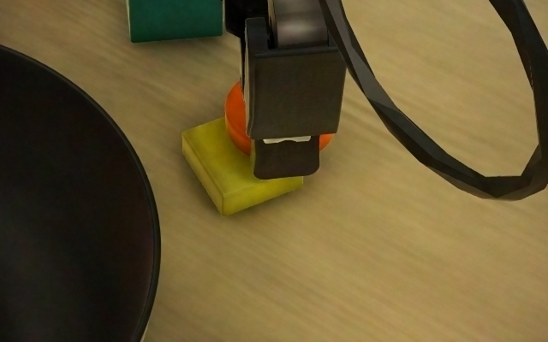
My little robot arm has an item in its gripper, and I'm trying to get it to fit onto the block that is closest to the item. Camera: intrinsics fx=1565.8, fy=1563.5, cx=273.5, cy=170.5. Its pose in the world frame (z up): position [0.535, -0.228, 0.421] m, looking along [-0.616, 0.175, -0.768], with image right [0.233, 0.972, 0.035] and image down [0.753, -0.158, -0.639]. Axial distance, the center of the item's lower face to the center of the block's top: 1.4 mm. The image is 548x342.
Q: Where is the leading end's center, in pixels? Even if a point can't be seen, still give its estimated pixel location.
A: (281, 125)

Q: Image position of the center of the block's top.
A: (242, 147)

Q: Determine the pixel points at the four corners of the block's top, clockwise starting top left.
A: (180, 130), (261, 101), (306, 165), (223, 197)

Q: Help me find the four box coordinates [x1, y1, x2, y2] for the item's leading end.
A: [226, 87, 336, 165]

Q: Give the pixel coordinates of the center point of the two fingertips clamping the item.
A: (279, 126)

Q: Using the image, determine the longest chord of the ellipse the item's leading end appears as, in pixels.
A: 110 px

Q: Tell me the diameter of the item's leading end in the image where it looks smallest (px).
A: 78 px

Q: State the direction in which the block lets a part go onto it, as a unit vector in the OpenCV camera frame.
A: [-0.03, 0.64, 0.77]

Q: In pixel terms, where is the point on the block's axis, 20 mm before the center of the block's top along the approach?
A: (243, 107)

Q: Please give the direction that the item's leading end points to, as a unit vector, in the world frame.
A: [0.07, 0.03, -1.00]

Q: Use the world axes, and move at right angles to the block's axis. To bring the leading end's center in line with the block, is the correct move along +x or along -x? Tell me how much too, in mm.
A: +x, 5.9 mm

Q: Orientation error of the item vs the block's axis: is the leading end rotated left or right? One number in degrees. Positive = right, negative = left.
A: 3

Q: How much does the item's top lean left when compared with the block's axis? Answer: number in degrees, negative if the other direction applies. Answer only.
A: 3

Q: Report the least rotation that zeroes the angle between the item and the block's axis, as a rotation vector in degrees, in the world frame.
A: [-2, 4, 0]

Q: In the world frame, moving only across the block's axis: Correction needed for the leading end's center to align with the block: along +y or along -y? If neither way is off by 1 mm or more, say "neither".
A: -y

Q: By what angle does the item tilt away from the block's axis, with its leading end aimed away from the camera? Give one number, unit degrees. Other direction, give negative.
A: -3

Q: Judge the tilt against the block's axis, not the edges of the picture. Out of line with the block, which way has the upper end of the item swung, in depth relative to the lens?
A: Away from the lens

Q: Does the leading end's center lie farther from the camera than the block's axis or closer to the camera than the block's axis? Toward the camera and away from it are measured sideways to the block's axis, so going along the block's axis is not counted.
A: farther
